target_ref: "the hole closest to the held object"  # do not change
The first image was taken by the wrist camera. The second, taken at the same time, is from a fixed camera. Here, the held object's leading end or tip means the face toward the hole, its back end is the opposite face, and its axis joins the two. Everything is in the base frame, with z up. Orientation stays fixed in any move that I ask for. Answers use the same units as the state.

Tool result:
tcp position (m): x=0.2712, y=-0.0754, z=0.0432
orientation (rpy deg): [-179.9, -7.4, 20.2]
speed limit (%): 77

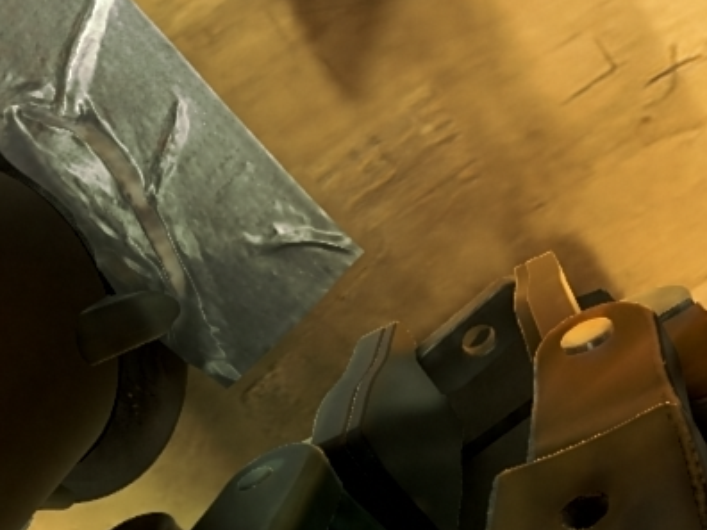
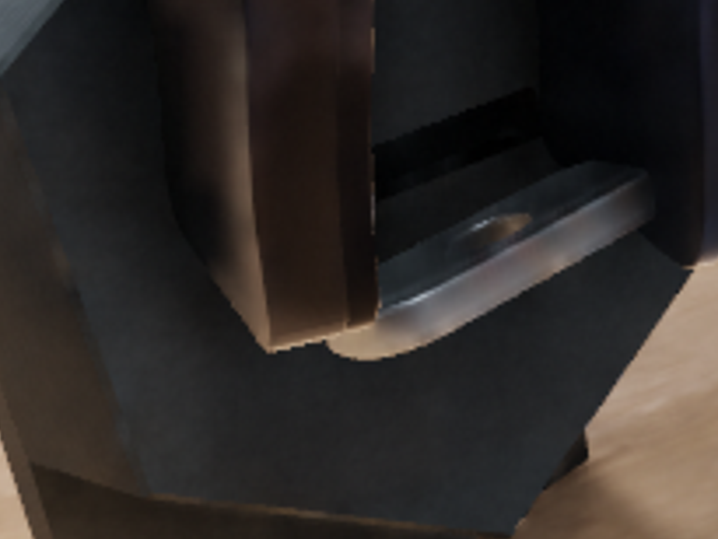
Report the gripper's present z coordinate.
0.0432
